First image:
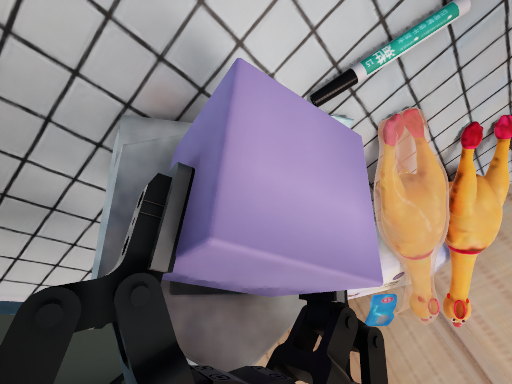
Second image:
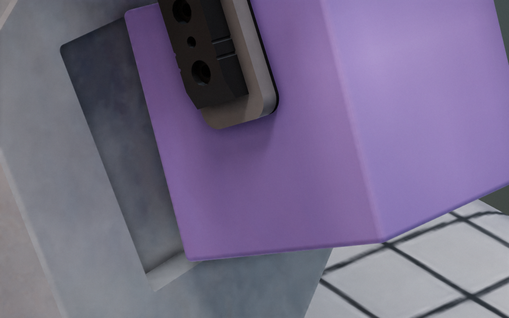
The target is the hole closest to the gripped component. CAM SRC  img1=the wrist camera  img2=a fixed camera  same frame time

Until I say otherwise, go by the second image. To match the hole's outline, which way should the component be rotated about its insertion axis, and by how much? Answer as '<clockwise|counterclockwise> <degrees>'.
counterclockwise 8
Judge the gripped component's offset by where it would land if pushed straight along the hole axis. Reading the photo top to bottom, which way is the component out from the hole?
Toward the top
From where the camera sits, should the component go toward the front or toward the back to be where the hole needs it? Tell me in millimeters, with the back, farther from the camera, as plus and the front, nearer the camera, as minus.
-12.0 mm
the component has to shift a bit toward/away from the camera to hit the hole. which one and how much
toward, 12.0 mm
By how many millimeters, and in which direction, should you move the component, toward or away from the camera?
12.0 mm toward the camera
